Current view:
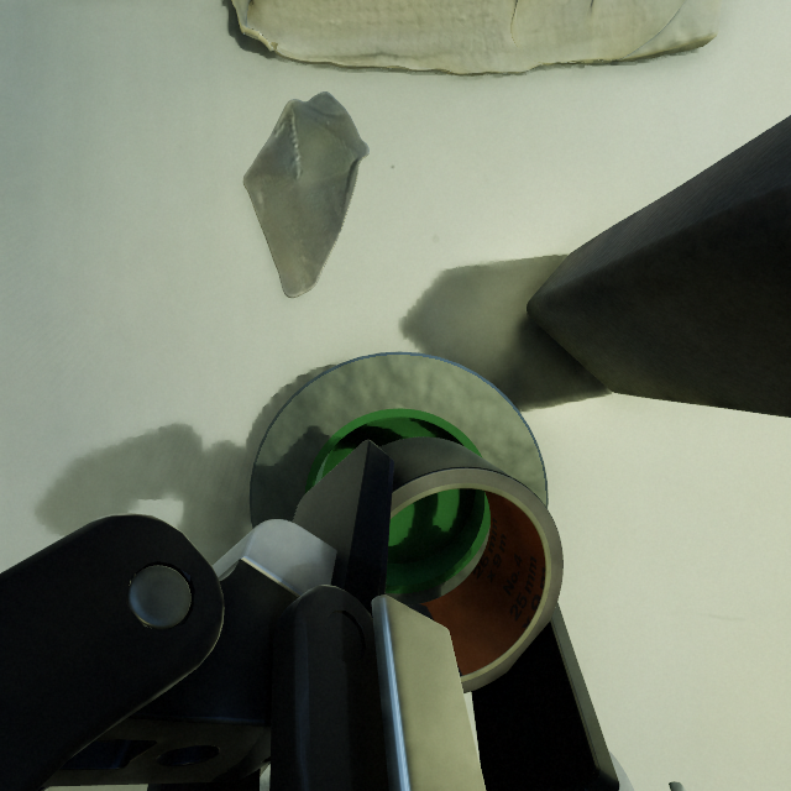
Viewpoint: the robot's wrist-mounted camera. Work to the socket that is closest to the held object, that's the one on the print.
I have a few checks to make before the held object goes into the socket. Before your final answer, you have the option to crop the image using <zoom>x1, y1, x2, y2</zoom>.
<zoom>230, 340, 600, 710</zoom>
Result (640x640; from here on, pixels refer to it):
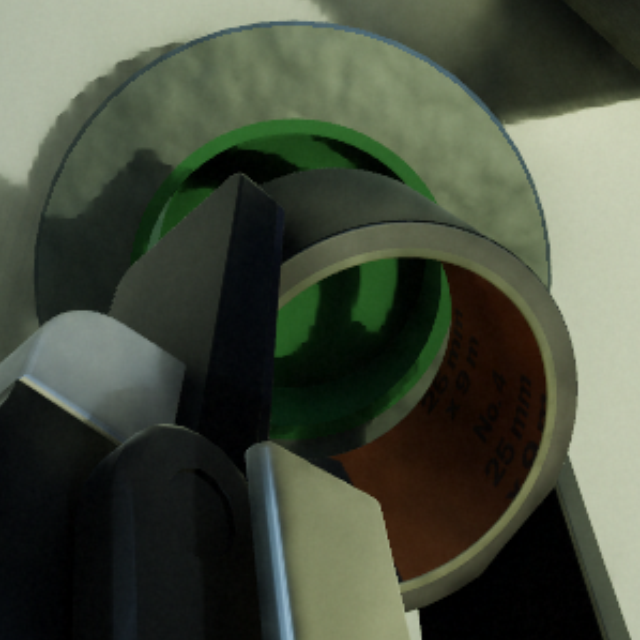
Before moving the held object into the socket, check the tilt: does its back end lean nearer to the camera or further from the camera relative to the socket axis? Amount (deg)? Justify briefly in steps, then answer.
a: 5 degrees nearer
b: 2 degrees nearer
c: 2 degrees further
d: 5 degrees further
Leading end at [324, 329]
20 mm back along its center line: [373, 402]
If it were straight, that would be at [332, 393]
The difference has a component of 15.0 px further from the camera
At about 8.52 px/mm, that's 15.0 / 8.52 = 1.8 mm
Its back end leans asin(1.8 / 20) = 5° that way, so its leading end points nearer to the camera
Answer: d
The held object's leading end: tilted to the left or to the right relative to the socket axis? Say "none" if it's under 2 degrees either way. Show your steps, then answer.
Leading end at [324, 329]
20 mm back along its center line: [373, 402]
If it were straight, that would be at [332, 393]
The difference has a component of 39.8 px to the right
At about 8.78 px/mm, that's 39.8 / 8.78 = 4.5 mm
Its back end leans asin(4.5 / 20) = 13° that way, so its leading end points to the left
Answer: Left
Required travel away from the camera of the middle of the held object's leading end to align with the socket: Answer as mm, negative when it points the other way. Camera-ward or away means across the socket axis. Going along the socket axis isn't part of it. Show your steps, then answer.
Leading end at [324, 329], socket at [292, 281]
Gap along the axis ≈ 25.8 mm
Pushed straight in, it lands at [316, 275]
Its miss has a component of 4.4 px nearer to the camera
Scale that way ≈ 5.75 px/mm
Offset = 4.4 / 5.75 = 0.8 mm
Answer: +0.8
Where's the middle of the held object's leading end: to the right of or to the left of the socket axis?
Right
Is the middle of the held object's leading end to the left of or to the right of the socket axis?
Right
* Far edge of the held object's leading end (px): [333, 481]
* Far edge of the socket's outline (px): [305, 425]
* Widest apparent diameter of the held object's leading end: 336 px
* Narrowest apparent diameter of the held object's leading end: 298 px
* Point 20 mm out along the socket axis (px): [294, 322]
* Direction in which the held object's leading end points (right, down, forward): [-0.24, -0.14, 0.96]
